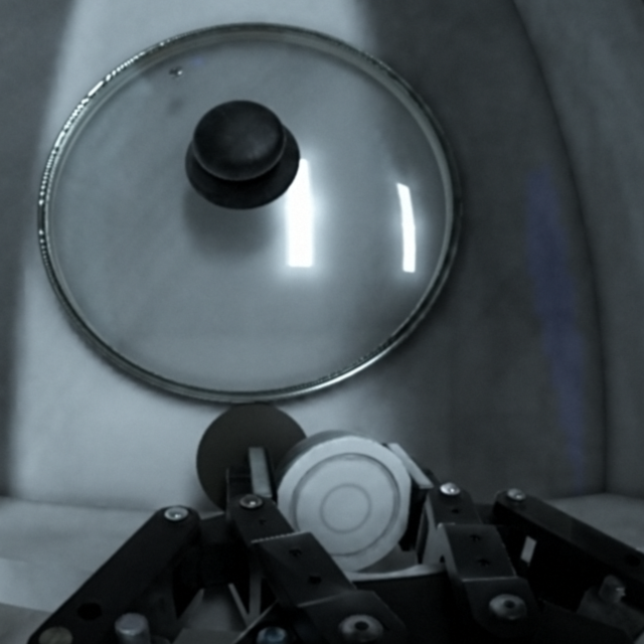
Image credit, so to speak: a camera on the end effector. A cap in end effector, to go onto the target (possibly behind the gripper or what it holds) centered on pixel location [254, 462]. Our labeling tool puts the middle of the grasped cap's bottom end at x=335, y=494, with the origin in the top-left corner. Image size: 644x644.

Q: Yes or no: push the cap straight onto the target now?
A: No. Swing the cap's tail end 7 deg left and 11 deg up in the image, pivoting on its leading end. Move the cap 25.5 mm left and 8.6 mm up in the image. Then guide it straight on.

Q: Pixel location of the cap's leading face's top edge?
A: x=338, y=429

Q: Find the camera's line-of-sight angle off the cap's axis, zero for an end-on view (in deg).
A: 23 deg

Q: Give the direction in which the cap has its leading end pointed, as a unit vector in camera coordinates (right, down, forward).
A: [-0.02, -0.06, 1.00]

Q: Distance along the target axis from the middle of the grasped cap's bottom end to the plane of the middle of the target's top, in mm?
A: Unclear from nearly end-on: about 6 to 24 mm. A side view would settle it.

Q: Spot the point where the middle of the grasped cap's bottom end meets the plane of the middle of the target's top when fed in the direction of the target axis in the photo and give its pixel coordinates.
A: x=328, y=486

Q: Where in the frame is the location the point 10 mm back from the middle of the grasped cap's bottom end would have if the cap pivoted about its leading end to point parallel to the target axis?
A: x=339, y=499
